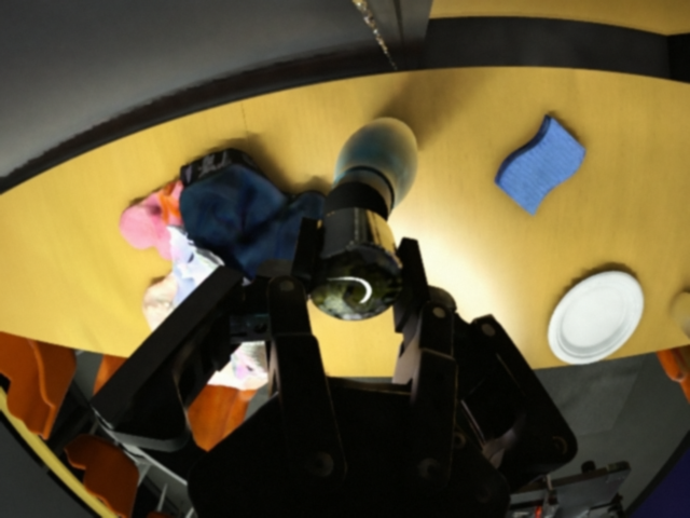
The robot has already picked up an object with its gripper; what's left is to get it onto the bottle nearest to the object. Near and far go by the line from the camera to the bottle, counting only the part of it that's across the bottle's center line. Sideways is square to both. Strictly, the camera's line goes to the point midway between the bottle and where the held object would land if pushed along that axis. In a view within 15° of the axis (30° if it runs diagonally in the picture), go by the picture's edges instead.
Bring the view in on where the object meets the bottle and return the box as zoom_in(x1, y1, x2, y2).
zoom_in(260, 170, 430, 340)
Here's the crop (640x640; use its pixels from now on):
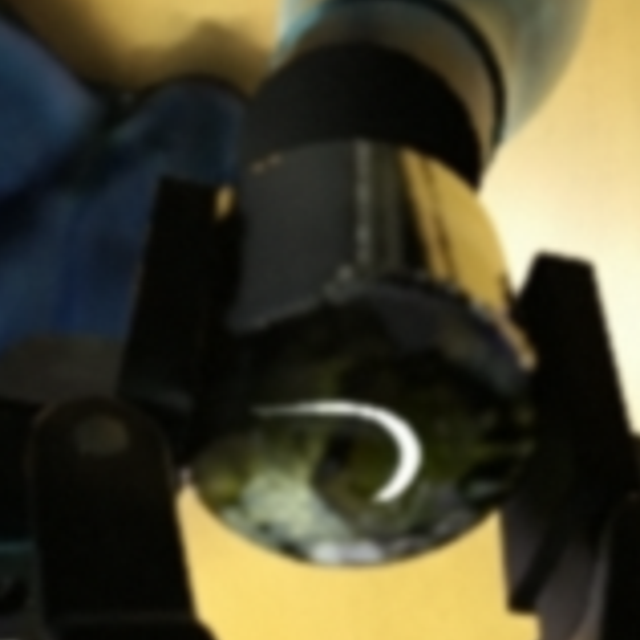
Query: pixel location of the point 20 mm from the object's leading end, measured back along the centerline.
(355, 383)
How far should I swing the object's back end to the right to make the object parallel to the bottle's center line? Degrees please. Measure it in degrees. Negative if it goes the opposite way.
-15
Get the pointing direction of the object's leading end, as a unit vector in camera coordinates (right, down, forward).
[-0.05, -0.56, 0.82]
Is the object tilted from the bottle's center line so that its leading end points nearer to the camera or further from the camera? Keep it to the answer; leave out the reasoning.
nearer
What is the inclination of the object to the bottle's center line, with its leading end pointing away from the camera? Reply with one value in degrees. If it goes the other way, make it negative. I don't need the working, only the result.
-3
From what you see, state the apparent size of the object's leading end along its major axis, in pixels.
321 px
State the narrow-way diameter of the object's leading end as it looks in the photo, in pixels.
273 px
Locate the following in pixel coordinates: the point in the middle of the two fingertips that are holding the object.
(354, 280)
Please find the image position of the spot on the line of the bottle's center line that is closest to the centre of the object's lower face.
(329, 223)
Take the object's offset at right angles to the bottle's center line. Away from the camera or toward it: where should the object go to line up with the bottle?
Toward it
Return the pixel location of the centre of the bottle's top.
(357, 165)
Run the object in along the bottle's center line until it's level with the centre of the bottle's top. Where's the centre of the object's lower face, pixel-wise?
(369, 220)
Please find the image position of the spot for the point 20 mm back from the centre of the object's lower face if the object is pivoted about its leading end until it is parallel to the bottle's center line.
(314, 359)
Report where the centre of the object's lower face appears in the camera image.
(344, 284)
